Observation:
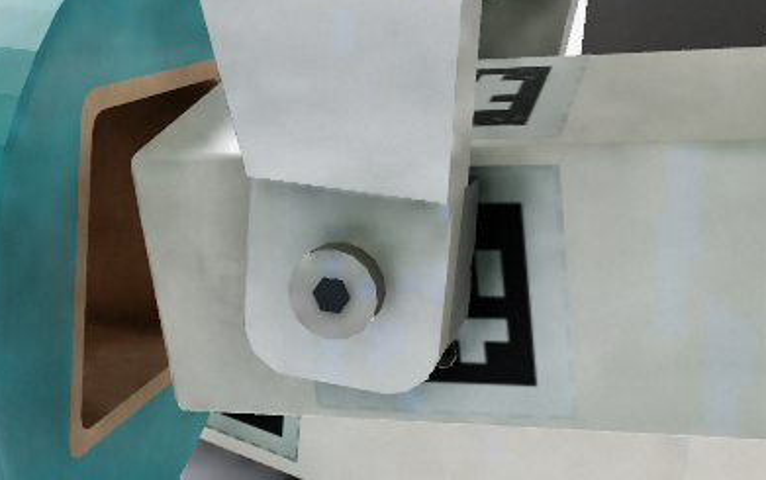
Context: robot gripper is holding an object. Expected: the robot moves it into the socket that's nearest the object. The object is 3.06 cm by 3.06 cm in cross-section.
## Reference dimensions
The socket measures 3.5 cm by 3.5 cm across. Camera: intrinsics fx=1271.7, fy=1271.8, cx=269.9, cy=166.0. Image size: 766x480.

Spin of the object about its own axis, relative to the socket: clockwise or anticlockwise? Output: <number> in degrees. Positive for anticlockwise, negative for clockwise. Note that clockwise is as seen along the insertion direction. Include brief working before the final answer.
Across its leading end, its midline runs from (182, 110) to (223, 346)
Matched to the socket, that would run from (192, 104) to (214, 356)
So it's rolled about 11° anticlockwise
Final answer: 11
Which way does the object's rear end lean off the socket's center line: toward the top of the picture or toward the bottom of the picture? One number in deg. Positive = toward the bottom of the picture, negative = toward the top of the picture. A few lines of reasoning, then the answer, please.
Leading end at (203, 232)
50 mm back along its center line: (651, 231)
If it were straight, that would be at (648, 301)
The difference has a component of 68.2 px toward the top of the picture
At about 9.69 px/mm, that's 68.2 / 9.69 = 7.0 mm
Its rear end leans asin(7.0 / 50) = 8° that way, so its leading end points toward the bottom of the picture
Final answer: -8
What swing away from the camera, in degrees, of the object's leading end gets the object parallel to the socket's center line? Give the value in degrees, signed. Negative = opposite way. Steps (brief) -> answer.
If it were straight, the object would be seen about 69° from end-on
It's seen about 66° from end-on
Its rear end leans 69 - 66 = 3° nearer to the camera, so its leading end points further from the camera
Final answer: -3
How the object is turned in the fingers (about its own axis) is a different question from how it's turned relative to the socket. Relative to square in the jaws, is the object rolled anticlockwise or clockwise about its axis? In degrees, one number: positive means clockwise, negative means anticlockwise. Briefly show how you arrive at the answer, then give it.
Across its leading end, its midline runs from (182, 110) to (223, 346)
Square in the fingers, that would run from (191, 104) to (214, 356)
So it's rolled about 11° anticlockwise
Final answer: -11
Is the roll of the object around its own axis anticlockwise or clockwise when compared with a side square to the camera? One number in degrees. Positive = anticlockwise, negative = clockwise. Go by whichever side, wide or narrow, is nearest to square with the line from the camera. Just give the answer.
24
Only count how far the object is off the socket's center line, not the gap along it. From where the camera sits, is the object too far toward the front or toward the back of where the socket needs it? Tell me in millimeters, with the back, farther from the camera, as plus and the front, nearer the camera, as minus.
+1.2 mm
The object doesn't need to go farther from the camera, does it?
No, it doesn't.
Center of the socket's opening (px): (155, 240)
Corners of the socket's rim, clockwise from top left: (92, 112), (219, 76), (203, 338), (80, 436)
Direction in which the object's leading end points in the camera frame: [-0.93, 0.02, 0.35]
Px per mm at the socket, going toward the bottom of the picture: 8.6
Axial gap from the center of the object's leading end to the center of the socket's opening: 5.2 mm
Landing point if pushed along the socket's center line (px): (162, 225)
